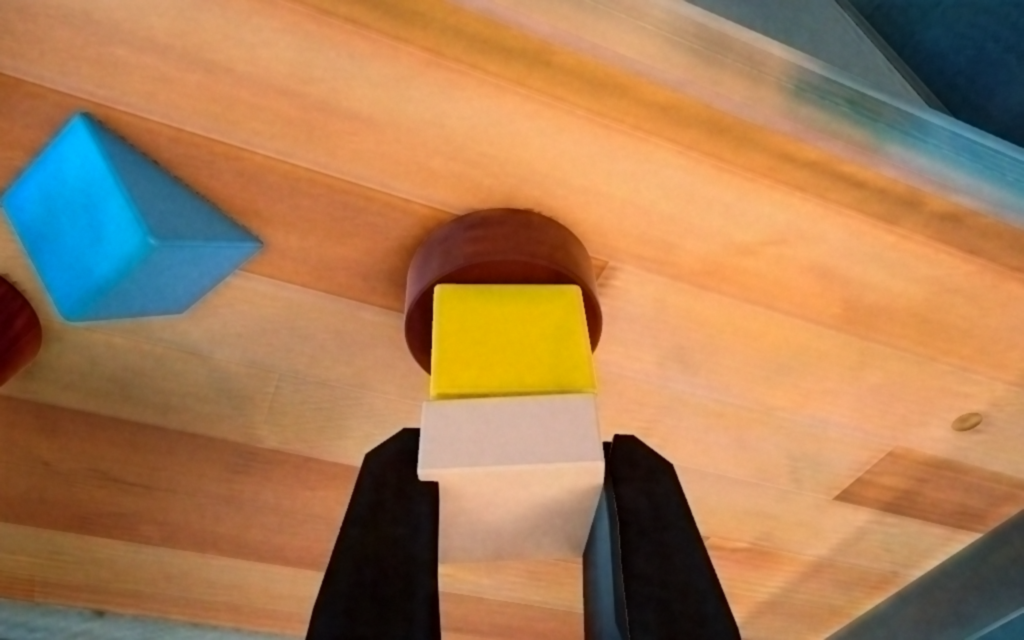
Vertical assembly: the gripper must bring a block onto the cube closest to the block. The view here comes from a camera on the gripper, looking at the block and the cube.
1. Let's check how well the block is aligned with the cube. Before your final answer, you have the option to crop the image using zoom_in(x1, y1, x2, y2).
zoom_in(330, 240, 650, 560)
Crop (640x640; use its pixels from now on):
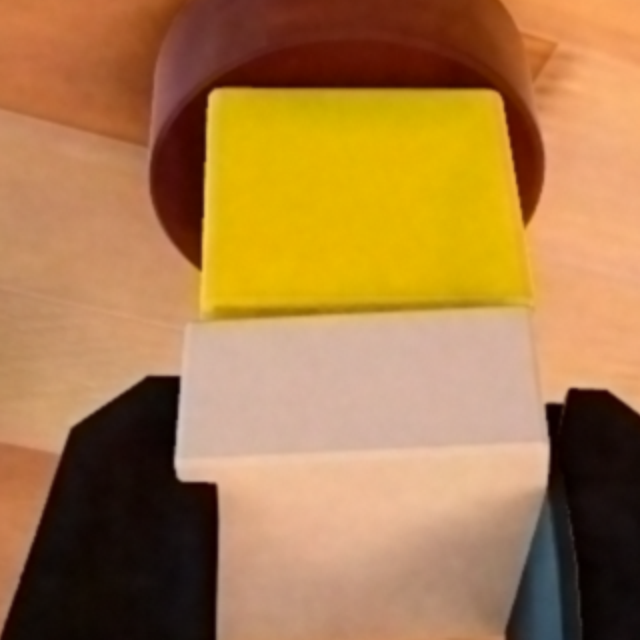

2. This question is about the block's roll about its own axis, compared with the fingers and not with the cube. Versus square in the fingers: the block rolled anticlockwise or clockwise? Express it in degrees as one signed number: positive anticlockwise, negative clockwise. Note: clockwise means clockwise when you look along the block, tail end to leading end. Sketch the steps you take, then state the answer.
Across its leading end, its midline runs from x=205, y=421 to x=528, y=406
Square in the fingers, that would run from x=203, y=408 to x=526, y=419
So it's rolled about 8° anticlockwise
Answer: +8

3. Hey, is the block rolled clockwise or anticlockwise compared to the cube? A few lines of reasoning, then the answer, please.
Across its leading end, its midline runs from x=205, y=421 to x=528, y=406
Matched to the cube, that would run from x=203, y=412 to x=527, y=416
So it's rolled about 6° anticlockwise
Answer: anticlockwise

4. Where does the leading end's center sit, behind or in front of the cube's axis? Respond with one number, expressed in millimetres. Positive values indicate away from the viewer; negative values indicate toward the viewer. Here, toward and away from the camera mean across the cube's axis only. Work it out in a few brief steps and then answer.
Leading end at x=366, y=414, cube at x=362, y=411
Gap along the axis ≈ 1.8 mm
Pushed straight on, it lands at x=365, y=398
Its miss has a component of 12.9 px toward the viewer
Scale that way ≈ 6.93 px/mm
Offset = 12.9 / 6.93 = 1.9 mm
Answer: -1.9

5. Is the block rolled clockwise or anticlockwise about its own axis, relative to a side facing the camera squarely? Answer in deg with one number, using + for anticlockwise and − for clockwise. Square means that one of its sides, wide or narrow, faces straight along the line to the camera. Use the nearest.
+2
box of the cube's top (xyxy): [198, 305, 541, 504]
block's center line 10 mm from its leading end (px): x=368, y=512
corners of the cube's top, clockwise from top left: x=198, y=306, x=541, y=305, x=503, y=501, x=205, y=504
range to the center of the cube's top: 14.2 cm
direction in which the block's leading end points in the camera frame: [-0.02, -0.70, 0.71]
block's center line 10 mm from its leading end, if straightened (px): x=372, y=511
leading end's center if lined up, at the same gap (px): x=363, y=427
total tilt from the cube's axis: 2 deg
